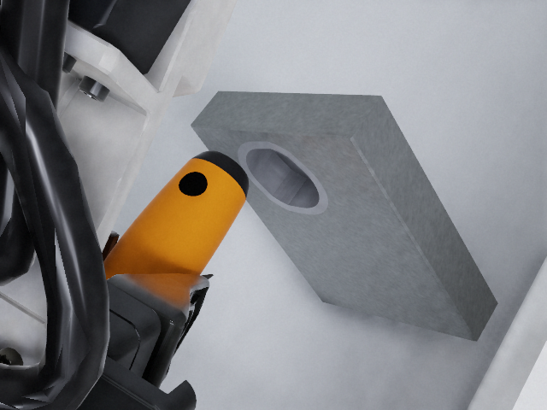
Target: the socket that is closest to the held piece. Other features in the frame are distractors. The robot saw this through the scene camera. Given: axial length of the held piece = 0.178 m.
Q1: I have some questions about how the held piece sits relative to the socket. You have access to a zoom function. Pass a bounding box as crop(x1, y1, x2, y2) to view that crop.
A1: crop(100, 40, 400, 340)
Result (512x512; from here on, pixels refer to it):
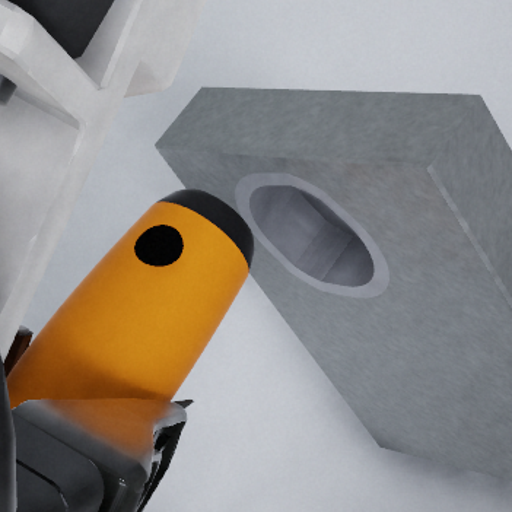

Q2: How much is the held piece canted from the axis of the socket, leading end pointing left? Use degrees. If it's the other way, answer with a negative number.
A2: 1

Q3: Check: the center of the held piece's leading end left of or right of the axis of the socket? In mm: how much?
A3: Left, 16.5 mm

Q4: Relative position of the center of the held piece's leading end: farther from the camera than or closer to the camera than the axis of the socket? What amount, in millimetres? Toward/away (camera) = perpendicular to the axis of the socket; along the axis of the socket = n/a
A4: Closer, 4.5 mm

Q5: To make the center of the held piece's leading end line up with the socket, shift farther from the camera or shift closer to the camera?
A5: Farther

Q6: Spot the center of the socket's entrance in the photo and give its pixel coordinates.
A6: (310,237)

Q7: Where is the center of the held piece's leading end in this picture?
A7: (216,218)

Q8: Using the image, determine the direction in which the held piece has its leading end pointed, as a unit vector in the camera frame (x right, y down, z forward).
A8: [0.52, -0.75, 0.41]

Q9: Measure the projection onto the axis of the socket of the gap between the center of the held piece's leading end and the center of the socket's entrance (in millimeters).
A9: 10.9 mm

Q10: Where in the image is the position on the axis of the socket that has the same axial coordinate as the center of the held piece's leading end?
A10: (280,278)

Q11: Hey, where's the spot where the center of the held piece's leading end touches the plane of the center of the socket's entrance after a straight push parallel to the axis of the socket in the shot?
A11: (248,177)

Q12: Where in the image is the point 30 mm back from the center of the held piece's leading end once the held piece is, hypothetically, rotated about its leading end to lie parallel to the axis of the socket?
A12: (123,339)
